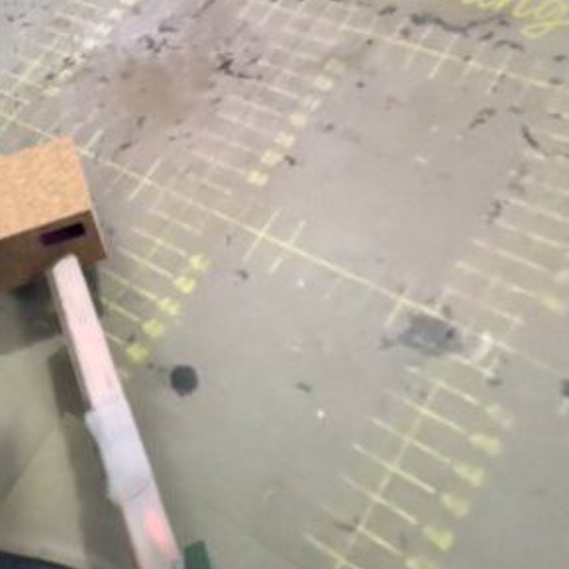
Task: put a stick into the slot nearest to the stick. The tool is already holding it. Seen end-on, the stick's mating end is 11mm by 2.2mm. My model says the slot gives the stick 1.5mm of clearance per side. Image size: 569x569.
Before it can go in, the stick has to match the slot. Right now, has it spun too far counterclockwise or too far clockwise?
counterclockwise

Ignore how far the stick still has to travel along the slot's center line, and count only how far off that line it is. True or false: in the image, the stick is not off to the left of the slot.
False

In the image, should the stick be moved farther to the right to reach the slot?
Yes

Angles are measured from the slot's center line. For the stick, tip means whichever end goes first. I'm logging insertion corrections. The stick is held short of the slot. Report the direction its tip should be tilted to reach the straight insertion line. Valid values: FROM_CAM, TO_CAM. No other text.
FROM_CAM

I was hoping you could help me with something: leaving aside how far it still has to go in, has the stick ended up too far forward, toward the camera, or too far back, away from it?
back

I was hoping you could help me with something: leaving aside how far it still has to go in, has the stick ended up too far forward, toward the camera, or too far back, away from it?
back

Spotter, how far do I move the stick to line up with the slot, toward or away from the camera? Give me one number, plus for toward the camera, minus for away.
+4.9 mm

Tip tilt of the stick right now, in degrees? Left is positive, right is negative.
+5°

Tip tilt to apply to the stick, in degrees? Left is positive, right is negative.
-5°

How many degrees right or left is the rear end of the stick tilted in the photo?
5° right.
